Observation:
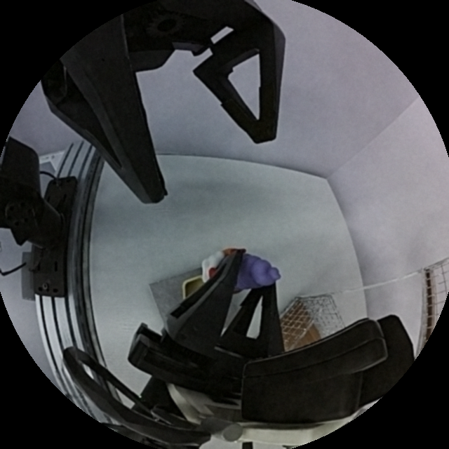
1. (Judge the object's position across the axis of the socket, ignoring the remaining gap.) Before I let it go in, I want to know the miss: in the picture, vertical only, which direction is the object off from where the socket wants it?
Up
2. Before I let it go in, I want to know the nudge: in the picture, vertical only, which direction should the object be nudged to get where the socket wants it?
Down
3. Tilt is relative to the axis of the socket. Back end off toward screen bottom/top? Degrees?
Toward screen bottom, 8°
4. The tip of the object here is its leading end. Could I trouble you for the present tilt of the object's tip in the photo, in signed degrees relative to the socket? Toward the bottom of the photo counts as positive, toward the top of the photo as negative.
-8°
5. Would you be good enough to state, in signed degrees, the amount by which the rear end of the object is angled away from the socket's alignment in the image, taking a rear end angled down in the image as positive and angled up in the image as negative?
+8°
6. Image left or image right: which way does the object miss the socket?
Image right
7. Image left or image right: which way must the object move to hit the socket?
Image left
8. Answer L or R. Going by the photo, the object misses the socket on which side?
R
